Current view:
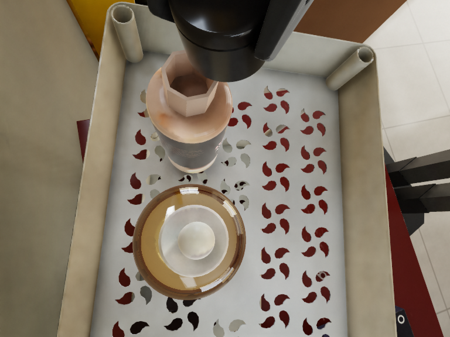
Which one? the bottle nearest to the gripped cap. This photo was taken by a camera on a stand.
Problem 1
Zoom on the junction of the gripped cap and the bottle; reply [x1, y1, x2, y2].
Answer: [140, 0, 310, 170]
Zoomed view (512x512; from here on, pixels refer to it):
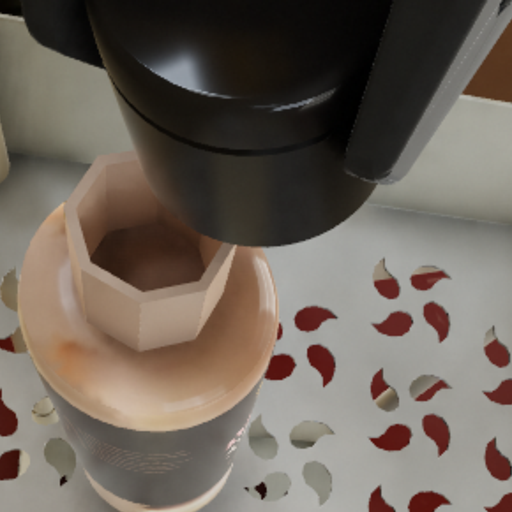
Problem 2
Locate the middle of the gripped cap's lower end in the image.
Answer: [262, 130]
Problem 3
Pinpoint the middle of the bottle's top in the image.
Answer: [152, 222]
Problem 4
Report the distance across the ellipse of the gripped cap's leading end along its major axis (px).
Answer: 256 px
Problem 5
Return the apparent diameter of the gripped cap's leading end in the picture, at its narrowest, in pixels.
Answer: 225 px
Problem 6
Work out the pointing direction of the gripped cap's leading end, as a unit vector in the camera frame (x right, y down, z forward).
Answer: [0.02, 0.19, 0.98]
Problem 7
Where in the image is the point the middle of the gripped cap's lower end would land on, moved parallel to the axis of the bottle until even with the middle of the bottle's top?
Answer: [236, 229]
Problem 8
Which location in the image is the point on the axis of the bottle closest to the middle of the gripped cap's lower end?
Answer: [159, 118]
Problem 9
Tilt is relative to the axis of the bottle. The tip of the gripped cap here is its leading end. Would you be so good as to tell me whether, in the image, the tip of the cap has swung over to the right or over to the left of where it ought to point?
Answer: It has swung 10.6° over to the right.
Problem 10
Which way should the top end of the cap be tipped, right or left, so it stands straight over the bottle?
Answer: It should be tipped right.
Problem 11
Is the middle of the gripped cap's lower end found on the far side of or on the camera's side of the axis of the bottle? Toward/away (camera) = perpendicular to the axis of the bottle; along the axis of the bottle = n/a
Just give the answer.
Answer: far side
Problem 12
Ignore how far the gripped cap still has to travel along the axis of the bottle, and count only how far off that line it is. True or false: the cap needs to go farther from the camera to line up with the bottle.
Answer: False
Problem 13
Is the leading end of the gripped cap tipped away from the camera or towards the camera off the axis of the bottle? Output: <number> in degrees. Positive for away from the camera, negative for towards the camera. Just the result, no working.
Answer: 1.6
